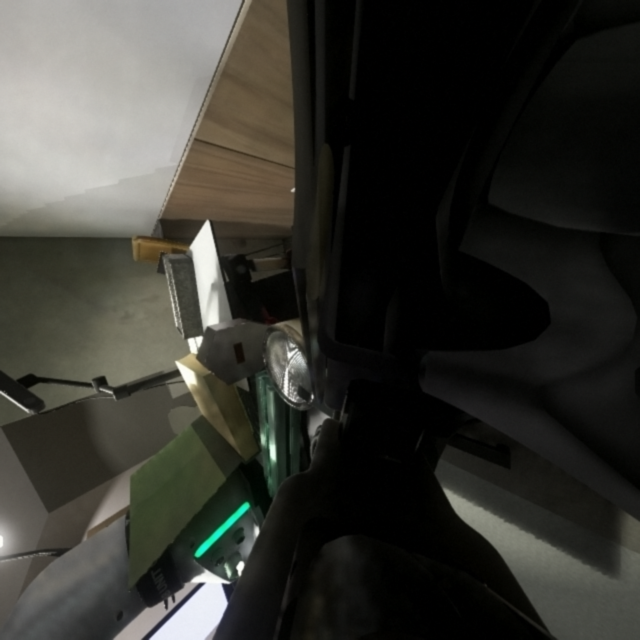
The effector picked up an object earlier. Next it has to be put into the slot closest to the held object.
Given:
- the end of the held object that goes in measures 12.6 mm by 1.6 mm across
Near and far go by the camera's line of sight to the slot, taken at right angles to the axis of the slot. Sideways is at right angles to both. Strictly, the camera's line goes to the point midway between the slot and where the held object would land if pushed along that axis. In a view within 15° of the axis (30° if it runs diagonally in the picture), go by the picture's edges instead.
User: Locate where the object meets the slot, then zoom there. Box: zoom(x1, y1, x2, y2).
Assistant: zoom(200, 300, 330, 430)
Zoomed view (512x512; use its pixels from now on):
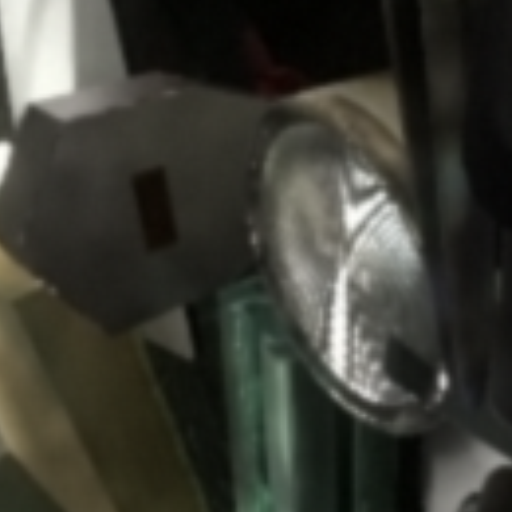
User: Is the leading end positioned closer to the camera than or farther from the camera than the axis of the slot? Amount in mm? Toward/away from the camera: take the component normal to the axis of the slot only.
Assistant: 5 mm farther
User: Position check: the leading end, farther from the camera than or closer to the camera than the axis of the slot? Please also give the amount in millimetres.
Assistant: 5 mm farther
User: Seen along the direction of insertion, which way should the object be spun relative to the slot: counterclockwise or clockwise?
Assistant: It should be spun counterclockwise.
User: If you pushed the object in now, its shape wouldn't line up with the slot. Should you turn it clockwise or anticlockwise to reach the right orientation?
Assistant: Turn it anticlockwise.
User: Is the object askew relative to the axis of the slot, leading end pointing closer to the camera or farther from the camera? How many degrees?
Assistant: Unclear from this view: somewhere between 25° closer and 10° farther. I'd look again from closer, or from another side.
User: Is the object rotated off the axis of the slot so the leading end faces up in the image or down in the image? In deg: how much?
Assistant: Hard to tell from this view: probably between 5° up and 26° down. A closer look or another angle would help.
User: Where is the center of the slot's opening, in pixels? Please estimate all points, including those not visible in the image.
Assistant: (155, 209)
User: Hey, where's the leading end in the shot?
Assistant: (389, 338)
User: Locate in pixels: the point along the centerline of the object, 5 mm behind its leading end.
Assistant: (409, 349)
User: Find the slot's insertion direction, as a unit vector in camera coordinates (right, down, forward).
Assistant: [-0.69, -0.14, 0.71]
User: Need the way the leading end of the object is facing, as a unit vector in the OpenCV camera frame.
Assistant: [-0.71, -0.13, 0.69]
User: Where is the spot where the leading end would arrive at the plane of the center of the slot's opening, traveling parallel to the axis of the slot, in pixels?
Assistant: (175, 212)
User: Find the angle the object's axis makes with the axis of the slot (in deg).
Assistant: 1
